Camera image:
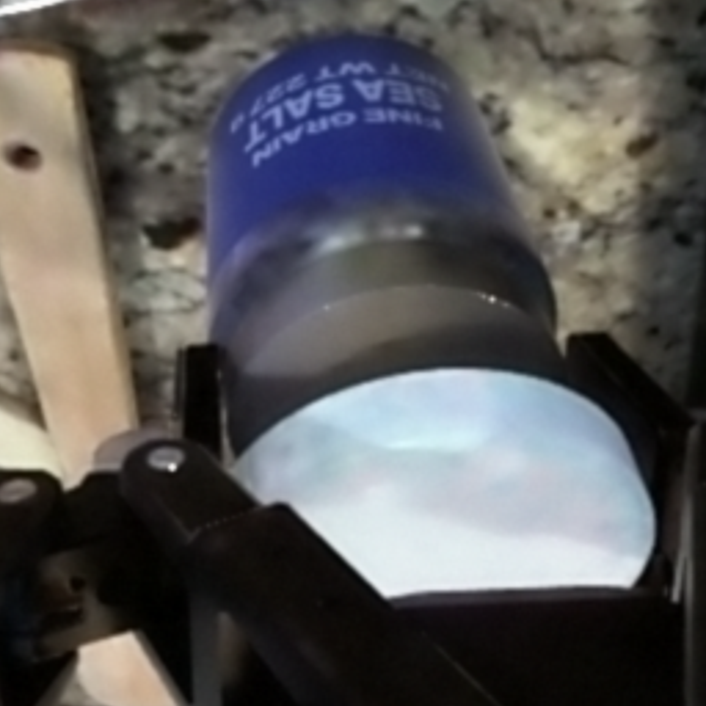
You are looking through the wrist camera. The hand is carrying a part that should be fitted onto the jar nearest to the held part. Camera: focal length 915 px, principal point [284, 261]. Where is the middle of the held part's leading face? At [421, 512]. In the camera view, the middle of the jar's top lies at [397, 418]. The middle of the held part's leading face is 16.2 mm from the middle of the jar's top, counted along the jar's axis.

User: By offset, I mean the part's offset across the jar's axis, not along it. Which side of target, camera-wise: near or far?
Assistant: Far.
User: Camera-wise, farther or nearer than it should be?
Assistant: Farther
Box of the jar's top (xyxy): [226, 288, 570, 522]
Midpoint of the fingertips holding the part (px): [387, 375]
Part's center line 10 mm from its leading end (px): [433, 569]
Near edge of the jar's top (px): [369, 292]
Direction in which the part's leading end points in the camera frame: [-0.07, -0.64, 0.76]
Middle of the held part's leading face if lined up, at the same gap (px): [415, 498]
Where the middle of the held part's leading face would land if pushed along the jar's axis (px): [403, 432]
